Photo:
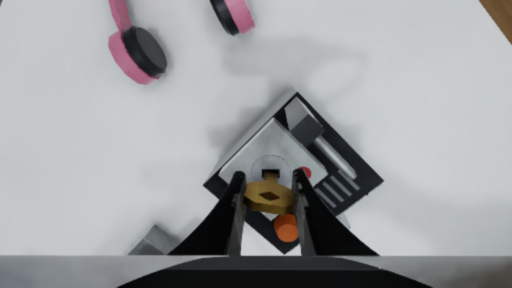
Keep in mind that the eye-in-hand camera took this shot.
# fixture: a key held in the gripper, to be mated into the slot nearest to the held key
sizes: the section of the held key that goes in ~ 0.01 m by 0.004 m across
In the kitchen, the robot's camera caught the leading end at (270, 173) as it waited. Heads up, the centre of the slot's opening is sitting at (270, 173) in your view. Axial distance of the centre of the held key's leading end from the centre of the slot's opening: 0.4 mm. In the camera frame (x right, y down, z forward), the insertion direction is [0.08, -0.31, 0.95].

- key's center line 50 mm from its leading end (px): (268, 205)
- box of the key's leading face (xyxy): [264, 171, 277, 176]
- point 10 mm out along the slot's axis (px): (270, 179)
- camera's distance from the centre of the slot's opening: 17.2 cm
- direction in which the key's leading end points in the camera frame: [0.09, -0.21, 0.97]
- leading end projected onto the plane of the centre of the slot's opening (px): (270, 173)

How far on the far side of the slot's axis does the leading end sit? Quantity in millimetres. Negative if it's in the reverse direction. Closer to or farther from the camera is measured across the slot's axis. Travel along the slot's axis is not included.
0.0

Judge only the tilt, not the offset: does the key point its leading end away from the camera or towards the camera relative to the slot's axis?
away

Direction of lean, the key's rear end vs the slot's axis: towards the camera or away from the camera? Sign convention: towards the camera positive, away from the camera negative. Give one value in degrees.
+6.3

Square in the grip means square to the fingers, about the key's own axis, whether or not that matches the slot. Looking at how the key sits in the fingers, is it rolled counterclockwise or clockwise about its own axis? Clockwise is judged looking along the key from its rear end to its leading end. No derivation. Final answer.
clockwise

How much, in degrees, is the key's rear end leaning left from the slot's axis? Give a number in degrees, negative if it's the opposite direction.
+0.5
